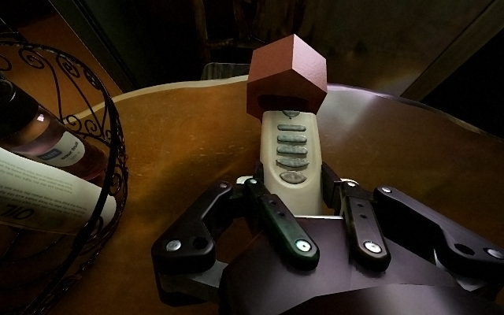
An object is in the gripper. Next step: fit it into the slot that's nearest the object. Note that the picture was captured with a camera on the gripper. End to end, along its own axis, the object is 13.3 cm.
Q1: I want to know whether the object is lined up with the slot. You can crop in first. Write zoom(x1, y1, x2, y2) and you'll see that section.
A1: zoom(180, 60, 360, 240)
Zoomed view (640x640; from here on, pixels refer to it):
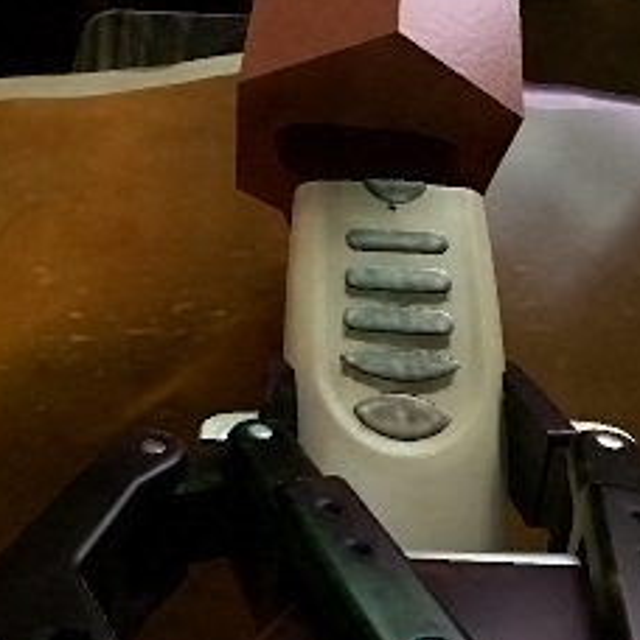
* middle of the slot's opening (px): [365, 158]
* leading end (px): [384, 202]
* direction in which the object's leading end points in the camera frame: [0.04, -0.92, 0.39]
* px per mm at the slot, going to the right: 3.6
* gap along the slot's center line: 19 mm
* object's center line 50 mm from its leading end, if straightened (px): [372, 373]
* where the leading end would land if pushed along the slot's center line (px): [388, 146]
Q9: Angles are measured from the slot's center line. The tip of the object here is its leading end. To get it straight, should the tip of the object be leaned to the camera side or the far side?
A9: Lean it 4° to the far side.
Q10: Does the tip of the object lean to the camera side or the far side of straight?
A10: It leans to the camera side, by 4°.
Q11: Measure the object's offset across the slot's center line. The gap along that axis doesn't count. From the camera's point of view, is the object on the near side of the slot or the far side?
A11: The near side.
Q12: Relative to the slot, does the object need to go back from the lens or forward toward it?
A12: Back from the lens, 5 mm.
